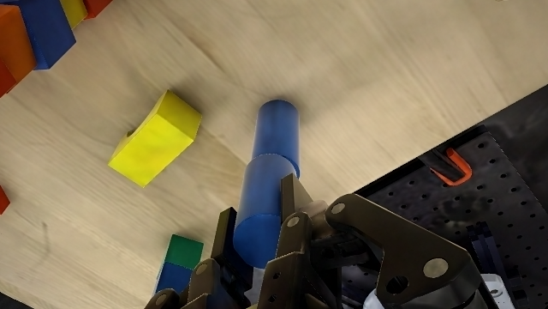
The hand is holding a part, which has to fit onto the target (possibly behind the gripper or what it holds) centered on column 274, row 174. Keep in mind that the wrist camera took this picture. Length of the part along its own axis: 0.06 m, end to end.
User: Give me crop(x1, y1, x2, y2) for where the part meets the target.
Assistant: crop(160, 79, 390, 309)
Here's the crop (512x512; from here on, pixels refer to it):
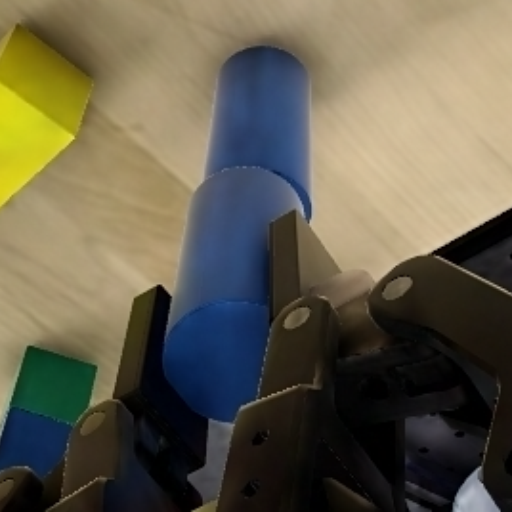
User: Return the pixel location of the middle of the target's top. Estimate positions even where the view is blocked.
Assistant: (255, 211)
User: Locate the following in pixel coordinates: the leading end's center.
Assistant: (245, 218)
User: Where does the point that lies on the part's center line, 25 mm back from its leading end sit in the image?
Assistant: (242, 270)
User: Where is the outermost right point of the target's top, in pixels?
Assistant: (312, 215)
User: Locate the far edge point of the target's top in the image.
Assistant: (252, 253)
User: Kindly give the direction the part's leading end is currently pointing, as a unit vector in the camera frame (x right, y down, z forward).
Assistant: [0.02, -0.42, 0.91]
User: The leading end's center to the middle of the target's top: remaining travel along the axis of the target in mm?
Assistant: 8.9 mm
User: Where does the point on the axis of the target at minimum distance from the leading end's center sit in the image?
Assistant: (253, 234)
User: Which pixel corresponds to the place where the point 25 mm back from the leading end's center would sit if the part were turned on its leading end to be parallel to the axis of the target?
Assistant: (240, 291)
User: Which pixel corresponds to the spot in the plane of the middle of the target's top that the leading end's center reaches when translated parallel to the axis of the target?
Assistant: (247, 196)
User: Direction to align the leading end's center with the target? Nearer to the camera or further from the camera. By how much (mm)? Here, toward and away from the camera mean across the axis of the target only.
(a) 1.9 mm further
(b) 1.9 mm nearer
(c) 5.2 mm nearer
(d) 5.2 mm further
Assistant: d
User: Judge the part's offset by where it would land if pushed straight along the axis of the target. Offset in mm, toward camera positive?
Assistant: 5.2 mm
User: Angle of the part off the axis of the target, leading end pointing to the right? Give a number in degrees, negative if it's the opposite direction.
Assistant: -0.7
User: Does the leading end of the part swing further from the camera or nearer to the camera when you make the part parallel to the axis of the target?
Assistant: nearer
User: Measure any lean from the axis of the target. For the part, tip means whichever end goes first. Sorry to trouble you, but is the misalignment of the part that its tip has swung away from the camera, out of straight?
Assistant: Yes
